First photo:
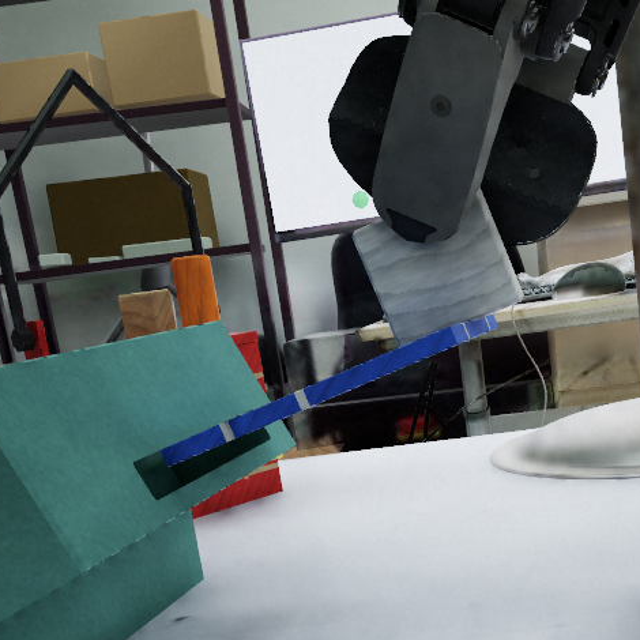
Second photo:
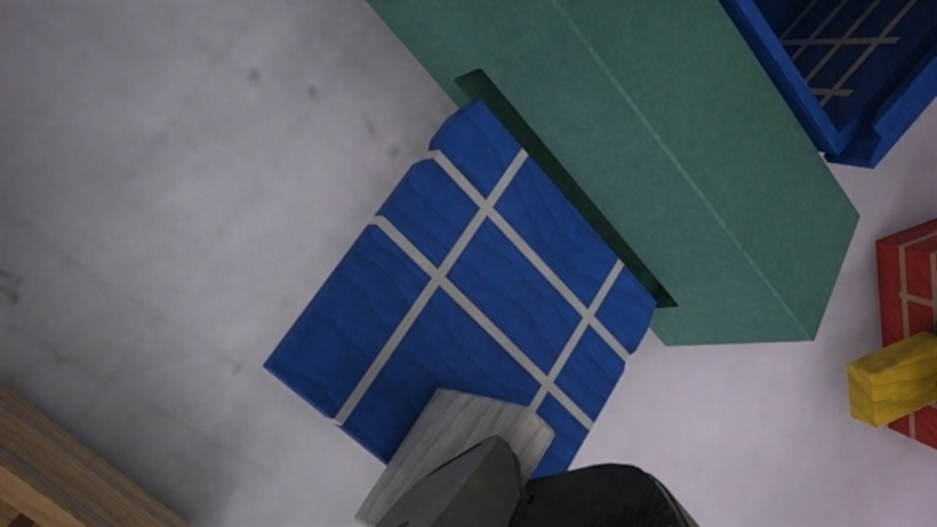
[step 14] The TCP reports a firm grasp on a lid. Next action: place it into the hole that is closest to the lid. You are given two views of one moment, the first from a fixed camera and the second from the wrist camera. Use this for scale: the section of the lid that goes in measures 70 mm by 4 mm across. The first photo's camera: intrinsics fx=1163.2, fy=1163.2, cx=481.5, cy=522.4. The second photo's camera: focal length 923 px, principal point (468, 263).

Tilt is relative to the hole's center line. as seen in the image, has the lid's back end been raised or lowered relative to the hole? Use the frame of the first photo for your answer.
it's been lowered.

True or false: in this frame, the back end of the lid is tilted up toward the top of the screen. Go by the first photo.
False

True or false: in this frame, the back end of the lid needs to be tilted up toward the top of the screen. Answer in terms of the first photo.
True

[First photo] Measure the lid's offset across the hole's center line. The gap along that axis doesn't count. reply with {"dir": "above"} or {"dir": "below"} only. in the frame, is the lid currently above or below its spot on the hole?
{"dir": "above"}

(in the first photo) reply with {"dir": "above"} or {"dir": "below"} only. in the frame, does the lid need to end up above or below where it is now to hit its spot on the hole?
{"dir": "below"}
